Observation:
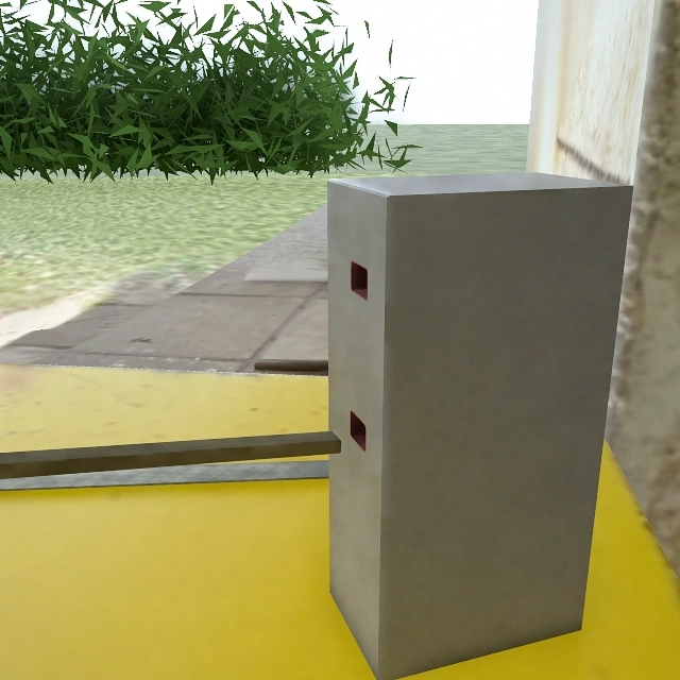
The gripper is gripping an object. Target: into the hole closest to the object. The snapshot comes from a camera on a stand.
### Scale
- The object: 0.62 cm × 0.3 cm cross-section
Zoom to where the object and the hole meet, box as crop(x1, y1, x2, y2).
crop(180, 320, 450, 590)
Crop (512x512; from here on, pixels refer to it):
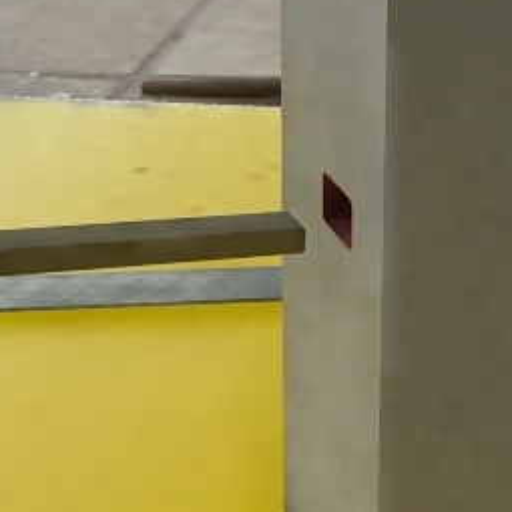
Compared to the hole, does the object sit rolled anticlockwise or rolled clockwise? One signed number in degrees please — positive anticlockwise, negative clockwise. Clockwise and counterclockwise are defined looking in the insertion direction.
3.4
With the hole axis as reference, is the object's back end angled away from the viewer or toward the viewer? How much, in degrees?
2.0° toward
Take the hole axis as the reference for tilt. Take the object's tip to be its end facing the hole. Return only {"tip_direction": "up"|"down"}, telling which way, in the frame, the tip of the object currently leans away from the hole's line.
{"tip_direction": "down"}
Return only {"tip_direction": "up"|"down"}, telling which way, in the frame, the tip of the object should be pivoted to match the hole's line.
{"tip_direction": "up"}
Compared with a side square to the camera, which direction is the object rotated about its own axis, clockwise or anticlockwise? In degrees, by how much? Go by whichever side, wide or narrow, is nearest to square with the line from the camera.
21.9° clockwise
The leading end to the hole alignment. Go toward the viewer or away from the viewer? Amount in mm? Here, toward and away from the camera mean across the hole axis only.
3.0 mm away
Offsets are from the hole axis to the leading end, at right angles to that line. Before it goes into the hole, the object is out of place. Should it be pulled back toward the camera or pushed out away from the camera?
Pushed out
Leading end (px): (297, 231)
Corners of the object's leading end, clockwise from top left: (289, 209), (307, 228), (306, 254), (288, 234)
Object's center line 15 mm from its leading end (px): (166, 241)
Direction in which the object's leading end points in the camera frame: [0.94, -0.02, 0.34]
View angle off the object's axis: 70.9°
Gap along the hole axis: 6.0 mm
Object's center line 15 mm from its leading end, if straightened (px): (166, 251)
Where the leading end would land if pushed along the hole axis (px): (347, 224)
